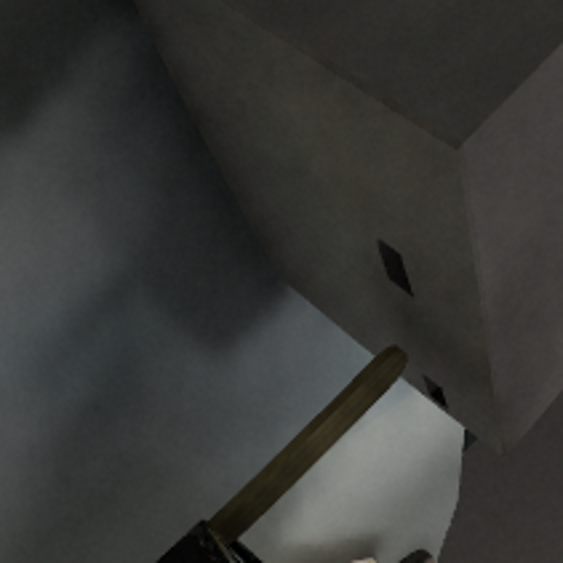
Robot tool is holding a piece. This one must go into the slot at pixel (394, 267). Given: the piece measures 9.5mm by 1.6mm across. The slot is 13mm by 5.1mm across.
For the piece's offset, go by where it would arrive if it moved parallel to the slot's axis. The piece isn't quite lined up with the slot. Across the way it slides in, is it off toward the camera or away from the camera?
away
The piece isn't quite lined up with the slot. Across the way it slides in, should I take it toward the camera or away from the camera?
toward
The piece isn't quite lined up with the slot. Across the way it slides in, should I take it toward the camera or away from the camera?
toward
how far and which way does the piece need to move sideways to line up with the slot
9.8 mm left
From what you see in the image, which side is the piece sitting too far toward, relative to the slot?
The right
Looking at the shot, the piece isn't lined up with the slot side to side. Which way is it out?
Right
